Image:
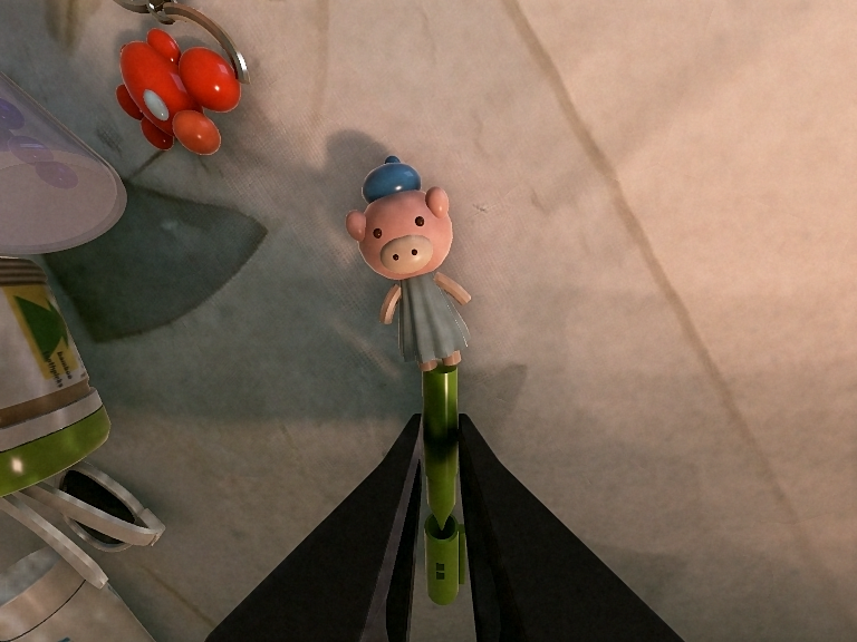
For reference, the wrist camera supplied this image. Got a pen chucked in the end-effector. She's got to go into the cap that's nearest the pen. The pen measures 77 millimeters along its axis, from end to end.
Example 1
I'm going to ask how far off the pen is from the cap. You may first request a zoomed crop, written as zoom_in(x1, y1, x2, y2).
zoom_in(400, 460, 520, 580)
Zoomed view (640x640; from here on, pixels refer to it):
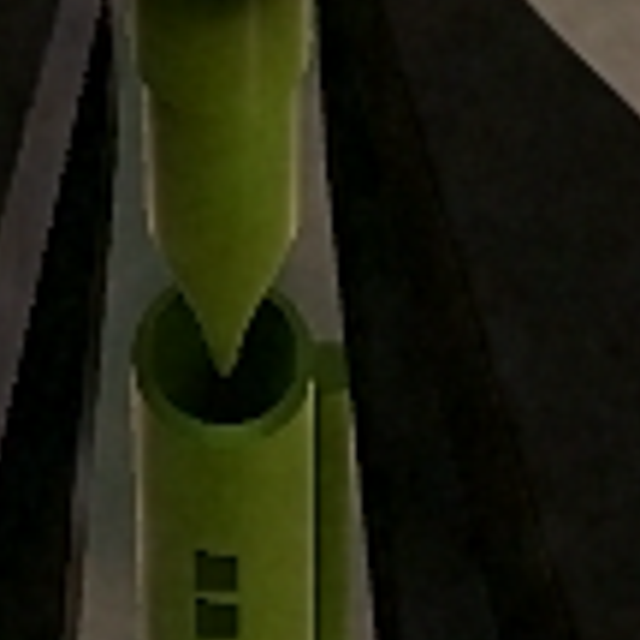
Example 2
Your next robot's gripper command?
It's lined up and straight, so push it straight in.
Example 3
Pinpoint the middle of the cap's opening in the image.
[223, 350]
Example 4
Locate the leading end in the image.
[224, 365]
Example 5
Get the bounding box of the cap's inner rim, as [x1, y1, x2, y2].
[149, 282, 297, 424]
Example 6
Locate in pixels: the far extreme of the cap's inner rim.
[222, 281]
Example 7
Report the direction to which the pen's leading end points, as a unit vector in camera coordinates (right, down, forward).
[0.02, 0.97, 0.23]
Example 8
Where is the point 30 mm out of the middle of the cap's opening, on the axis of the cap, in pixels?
[218, 42]
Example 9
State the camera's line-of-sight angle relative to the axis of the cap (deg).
40°
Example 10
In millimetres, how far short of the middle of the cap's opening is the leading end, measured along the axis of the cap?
0.9 mm
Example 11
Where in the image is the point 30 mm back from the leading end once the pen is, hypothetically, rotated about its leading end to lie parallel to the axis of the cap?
[219, 52]
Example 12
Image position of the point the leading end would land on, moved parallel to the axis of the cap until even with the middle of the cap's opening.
[224, 374]
